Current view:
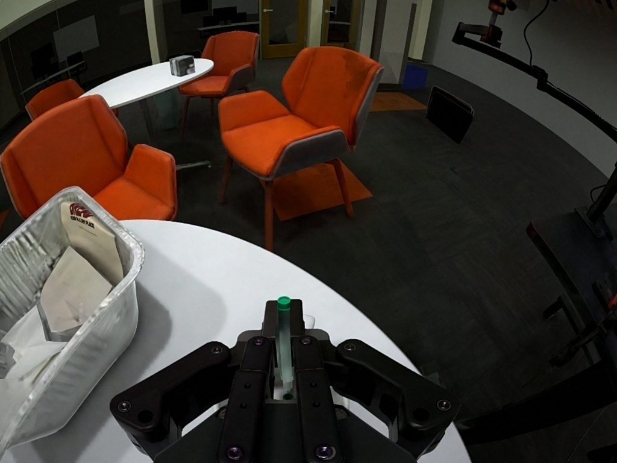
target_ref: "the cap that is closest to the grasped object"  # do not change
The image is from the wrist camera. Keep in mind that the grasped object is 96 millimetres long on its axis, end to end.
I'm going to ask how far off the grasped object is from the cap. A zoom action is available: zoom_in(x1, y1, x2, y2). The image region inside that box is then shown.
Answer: zoom_in(230, 340, 330, 440)
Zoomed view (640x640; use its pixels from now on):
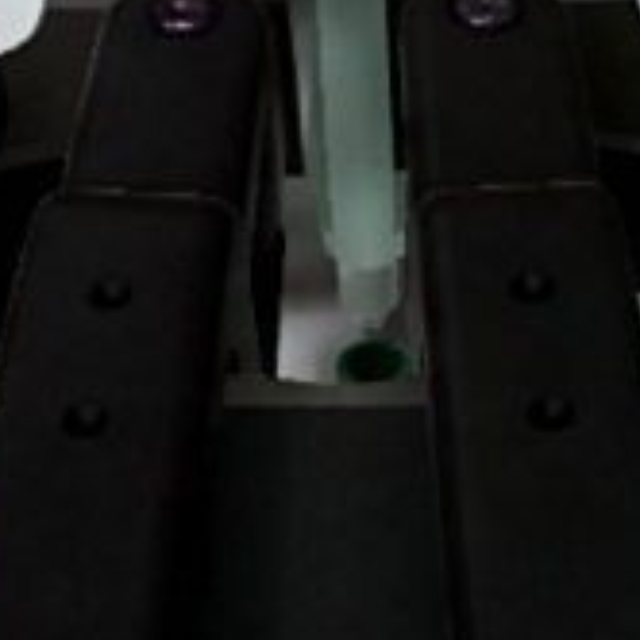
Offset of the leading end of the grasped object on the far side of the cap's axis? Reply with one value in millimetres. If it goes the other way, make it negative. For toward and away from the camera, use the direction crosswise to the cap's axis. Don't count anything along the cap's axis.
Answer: -2
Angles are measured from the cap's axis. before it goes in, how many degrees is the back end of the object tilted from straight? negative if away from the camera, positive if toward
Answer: +8°
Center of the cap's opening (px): (374, 364)
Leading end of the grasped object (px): (371, 333)
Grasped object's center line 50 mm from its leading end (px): (357, 82)
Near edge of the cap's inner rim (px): (375, 385)
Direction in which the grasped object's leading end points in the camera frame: [-0.02, 0.92, 0.39]
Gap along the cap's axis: 9 mm
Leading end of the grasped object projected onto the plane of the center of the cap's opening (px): (373, 377)
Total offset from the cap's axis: 2 mm
